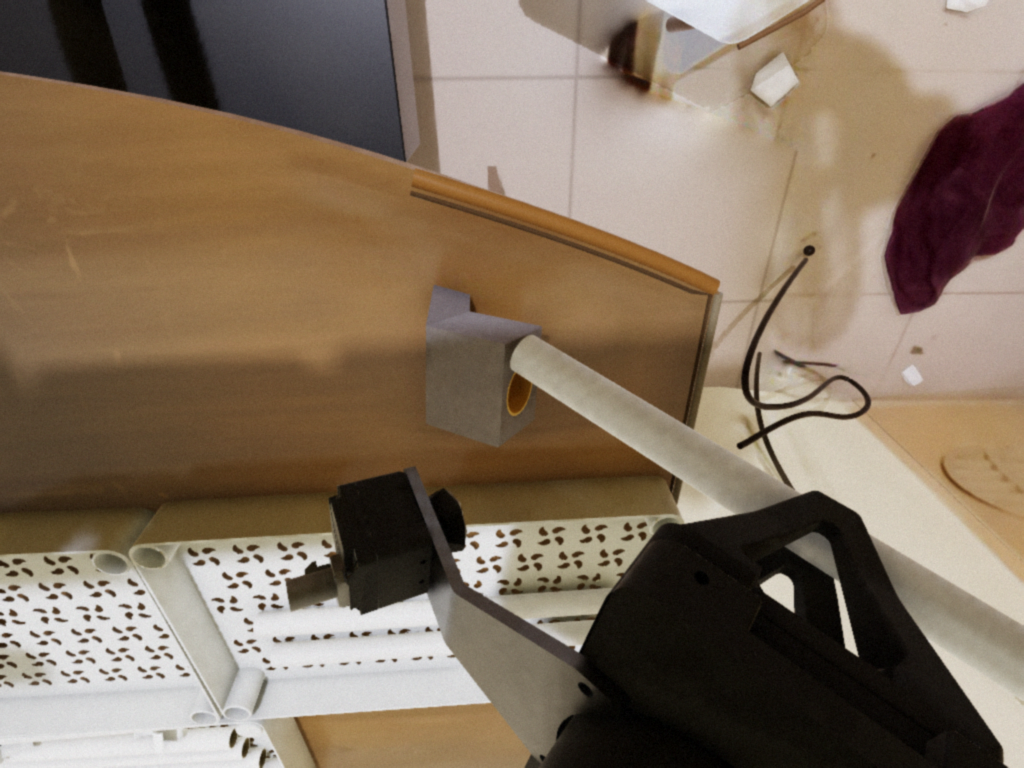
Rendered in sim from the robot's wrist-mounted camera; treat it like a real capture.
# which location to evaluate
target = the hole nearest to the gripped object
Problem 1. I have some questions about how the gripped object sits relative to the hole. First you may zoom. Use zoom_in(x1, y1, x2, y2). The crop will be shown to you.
zoom_in(510, 230, 710, 430)
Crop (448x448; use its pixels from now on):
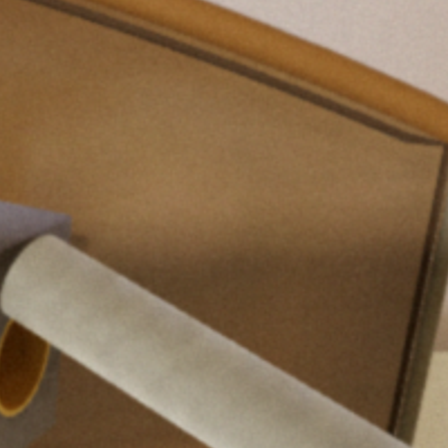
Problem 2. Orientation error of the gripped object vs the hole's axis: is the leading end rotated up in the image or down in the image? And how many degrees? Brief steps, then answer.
Leading end at (31, 276)
50 mm back along its center line: (256, 415)
If it were straight, that would be at (293, 336)
The difference has a component of 85.8 px down in the image
At about 5.97 px/mm, that's 85.8 / 5.97 = 14.4 mm
Its back end leans asin(14.4 / 50) = 17° that way, so its leading end points up in the image
Answer: Up, 17°
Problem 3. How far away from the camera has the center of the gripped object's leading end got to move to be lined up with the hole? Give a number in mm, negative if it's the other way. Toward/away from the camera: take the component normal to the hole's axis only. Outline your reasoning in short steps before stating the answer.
Leading end at (31, 276), hole at (22, 357)
Gap along the axis ≈ 3.8 mm
Pushed straight in, it lands at (13, 271)
Its miss has a component of 30.2 px closer to the camera
Scale that way ≈ 2.23 px/mm
Offset = 30.2 / 2.23 = 13.5 mm
Answer: +13.5
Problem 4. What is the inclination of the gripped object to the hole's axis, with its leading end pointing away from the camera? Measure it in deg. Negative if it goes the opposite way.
+3
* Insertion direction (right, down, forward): [-0.87, -0.23, 0.44]
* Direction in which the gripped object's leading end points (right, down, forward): [-0.74, -0.49, 0.45]
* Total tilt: 17°
